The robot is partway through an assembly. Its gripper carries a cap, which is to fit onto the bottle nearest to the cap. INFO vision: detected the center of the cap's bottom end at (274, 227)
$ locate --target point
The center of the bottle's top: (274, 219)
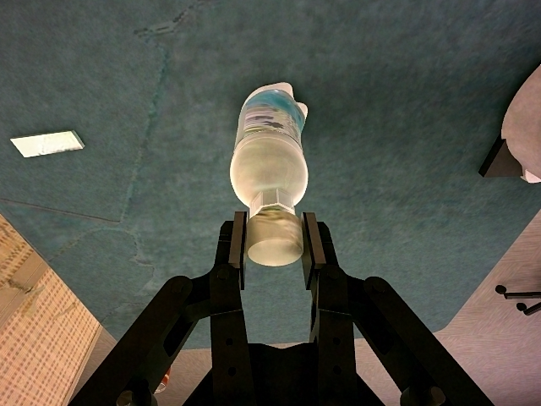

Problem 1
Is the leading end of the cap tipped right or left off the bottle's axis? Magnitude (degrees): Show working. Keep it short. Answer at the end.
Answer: Leading end at (274, 227)
10 mm back along its center line: (274, 242)
If it were straight, that would be at (275, 240)
The difference has a component of 0.5 px left
At about 1.83 px/mm, that's 0.5 / 1.83 = 0.3 mm
Its back end leans asin(0.3 / 10) = 2° that way, so its leading end points right
So: right, 2°

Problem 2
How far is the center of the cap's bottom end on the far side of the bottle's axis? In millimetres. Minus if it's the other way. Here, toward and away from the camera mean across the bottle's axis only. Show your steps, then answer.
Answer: Leading end at (274, 227), bottle at (274, 219)
Gap along the axis ≈ 2.9 mm
Pushed straight on, it lands at (274, 223)
Its miss has a component of 3.7 px away from the camera
Scale that way ≈ 1.25 px/mm
Offset = 3.7 / 1.25 = 3.0 mm
So: 3.0

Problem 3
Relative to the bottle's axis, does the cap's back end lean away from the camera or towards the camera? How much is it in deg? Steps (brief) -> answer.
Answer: Leading end at (274, 227)
10 mm back along its center line: (274, 242)
If it were straight, that would be at (275, 240)
The difference has a component of 2.2 px away from the camera
At about 1.23 px/mm, that's 2.2 / 1.23 = 1.8 mm
Its back end leans asin(1.8 / 10) = 10° that way, so its leading end points towards the camera
So: away, 10°
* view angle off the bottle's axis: 44°
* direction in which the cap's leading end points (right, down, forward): [-0.01, -0.77, 0.63]
